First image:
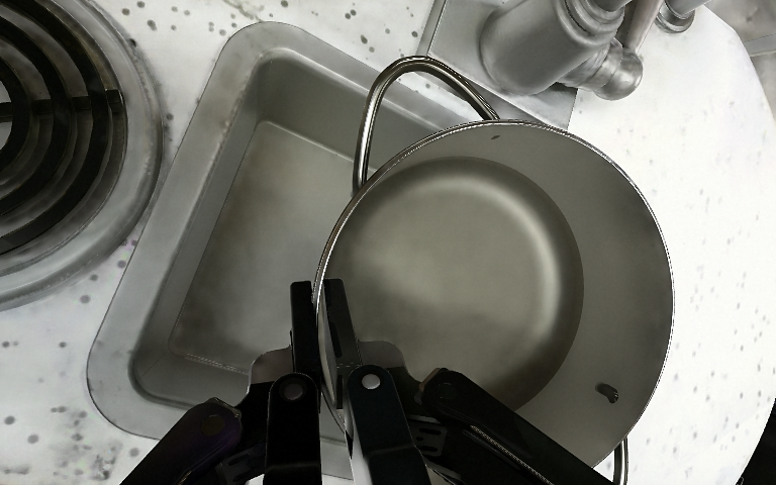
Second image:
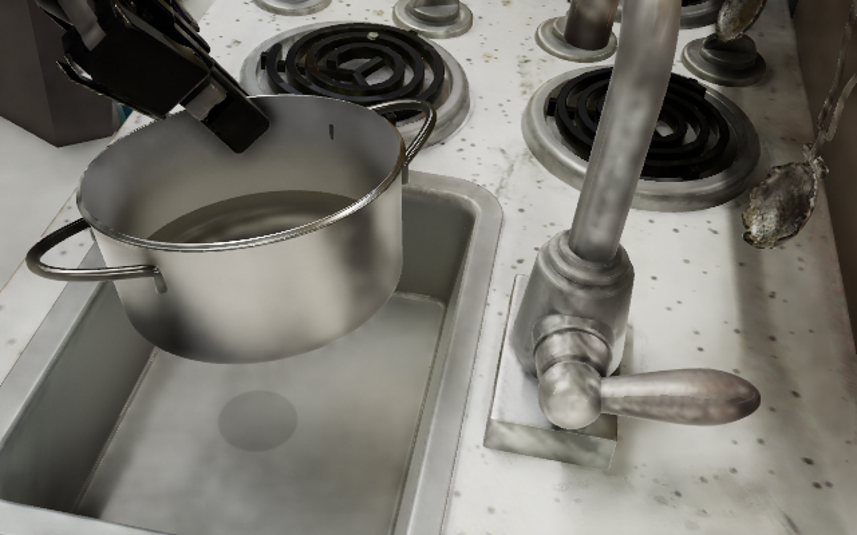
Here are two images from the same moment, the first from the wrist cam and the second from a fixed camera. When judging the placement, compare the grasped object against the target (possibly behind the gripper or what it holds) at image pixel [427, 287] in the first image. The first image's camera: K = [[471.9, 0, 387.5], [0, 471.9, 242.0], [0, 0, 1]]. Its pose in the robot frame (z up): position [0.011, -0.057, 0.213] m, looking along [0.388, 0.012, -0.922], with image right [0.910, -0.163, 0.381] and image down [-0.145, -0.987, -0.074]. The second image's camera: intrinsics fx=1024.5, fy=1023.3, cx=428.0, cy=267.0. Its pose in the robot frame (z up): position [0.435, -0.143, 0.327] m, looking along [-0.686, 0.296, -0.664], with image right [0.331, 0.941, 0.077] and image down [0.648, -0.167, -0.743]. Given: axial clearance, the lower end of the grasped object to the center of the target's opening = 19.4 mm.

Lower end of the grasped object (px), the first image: (448, 289)
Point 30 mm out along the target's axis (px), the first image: (458, 288)
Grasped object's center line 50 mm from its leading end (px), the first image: (495, 309)
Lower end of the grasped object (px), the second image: (267, 289)
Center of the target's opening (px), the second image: (270, 320)
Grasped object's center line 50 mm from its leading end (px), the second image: (247, 187)
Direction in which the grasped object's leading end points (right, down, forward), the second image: [0.08, 0.84, 0.54]
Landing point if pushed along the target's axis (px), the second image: (268, 321)
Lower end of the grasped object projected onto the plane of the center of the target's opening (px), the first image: (428, 288)
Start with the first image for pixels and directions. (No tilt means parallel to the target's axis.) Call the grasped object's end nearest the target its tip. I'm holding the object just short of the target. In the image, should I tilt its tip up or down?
Down
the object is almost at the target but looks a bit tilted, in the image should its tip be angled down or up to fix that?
its tip should be angled down.
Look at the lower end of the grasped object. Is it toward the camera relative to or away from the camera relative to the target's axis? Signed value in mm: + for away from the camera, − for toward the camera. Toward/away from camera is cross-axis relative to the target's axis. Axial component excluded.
0.6
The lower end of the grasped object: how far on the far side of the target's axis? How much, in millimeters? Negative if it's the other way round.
0.6
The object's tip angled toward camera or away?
away
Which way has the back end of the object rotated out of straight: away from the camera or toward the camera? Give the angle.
Toward the camera, 10°
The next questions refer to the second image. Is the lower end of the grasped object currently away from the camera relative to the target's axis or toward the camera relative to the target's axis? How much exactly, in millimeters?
Toward, 0.6 mm
